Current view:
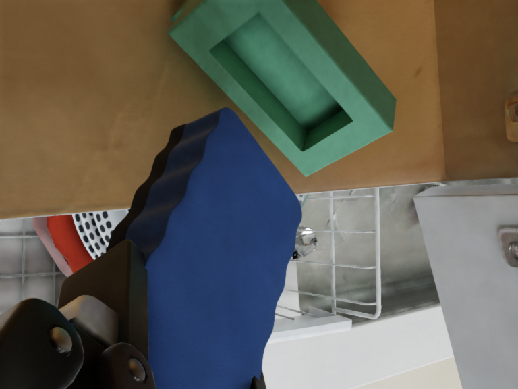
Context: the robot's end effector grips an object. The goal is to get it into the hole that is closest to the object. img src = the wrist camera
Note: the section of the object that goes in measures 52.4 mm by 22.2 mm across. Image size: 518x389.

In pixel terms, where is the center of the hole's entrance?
(282, 87)
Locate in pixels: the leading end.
(243, 165)
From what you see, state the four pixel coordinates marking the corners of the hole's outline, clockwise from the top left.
(207, 51), (258, 10), (354, 122), (302, 152)
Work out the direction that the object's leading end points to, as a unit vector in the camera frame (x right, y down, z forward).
[0.24, -0.67, 0.70]
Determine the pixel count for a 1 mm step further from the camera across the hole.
2.2
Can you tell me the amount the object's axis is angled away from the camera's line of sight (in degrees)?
43.6 degrees
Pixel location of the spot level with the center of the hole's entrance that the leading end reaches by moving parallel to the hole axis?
(267, 104)
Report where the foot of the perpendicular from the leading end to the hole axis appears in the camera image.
(259, 148)
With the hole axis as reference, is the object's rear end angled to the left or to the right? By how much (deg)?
left, 0.7 degrees
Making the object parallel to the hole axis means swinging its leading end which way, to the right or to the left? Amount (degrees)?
left, 0.7 degrees
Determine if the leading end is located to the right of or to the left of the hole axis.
left
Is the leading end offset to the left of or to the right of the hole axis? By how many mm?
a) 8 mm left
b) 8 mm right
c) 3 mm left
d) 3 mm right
c
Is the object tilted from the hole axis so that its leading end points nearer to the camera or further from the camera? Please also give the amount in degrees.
nearer, 1.3 degrees
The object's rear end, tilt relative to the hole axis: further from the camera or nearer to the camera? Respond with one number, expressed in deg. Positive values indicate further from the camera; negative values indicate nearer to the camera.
1.3
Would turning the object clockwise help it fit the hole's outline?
No.
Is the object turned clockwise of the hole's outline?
Yes.
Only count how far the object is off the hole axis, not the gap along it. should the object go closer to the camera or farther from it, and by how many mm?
closer to the camera, 10 mm
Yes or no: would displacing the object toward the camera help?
Yes
